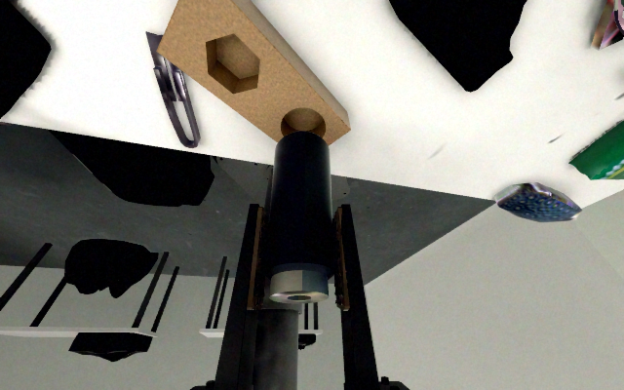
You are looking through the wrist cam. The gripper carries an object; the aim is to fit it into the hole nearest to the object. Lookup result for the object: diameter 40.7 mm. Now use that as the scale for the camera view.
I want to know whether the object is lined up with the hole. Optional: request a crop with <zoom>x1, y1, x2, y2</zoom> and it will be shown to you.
<zoom>140, 10, 490, 360</zoom>
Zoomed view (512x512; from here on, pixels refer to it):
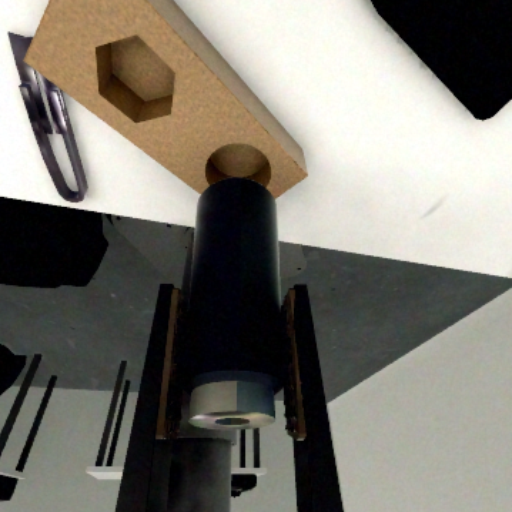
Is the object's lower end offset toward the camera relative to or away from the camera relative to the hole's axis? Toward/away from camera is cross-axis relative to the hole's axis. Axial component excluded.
Toward
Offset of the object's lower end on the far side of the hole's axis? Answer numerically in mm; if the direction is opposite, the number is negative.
-13.8
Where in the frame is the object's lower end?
(237, 207)
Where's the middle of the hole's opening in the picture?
(238, 174)
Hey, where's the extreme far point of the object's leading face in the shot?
(236, 234)
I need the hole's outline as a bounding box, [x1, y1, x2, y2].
[204, 143, 271, 200]
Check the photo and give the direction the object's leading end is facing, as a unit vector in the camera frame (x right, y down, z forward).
[-0.02, -0.80, 0.60]
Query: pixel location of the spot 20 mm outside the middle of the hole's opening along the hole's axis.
(237, 193)
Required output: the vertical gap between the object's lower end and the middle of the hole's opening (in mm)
49.0 mm
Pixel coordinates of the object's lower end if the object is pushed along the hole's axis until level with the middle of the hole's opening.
(238, 154)
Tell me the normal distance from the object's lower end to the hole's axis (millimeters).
13.8 mm
